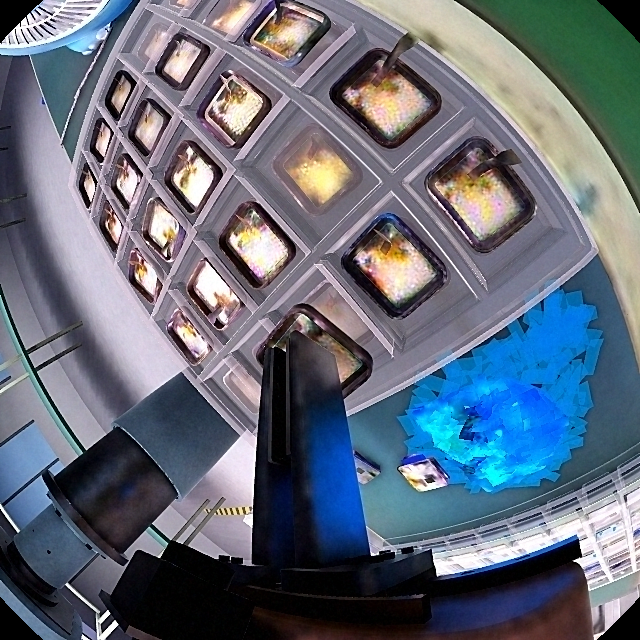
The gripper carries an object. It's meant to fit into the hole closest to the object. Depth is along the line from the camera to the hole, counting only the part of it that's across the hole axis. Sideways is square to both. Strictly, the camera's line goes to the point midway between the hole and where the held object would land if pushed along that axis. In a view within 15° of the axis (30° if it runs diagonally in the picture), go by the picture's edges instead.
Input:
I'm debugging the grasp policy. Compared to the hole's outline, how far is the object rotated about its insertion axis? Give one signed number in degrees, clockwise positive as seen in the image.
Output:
-7°

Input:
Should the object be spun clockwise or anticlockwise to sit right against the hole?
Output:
clockwise

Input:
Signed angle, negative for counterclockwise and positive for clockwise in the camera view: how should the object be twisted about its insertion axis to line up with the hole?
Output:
7°

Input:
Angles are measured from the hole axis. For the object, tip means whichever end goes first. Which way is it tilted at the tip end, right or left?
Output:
left

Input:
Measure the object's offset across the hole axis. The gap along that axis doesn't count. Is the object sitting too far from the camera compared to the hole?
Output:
No

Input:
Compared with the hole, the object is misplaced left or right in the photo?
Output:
Right

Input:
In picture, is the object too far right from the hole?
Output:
Yes

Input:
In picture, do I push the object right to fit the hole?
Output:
No
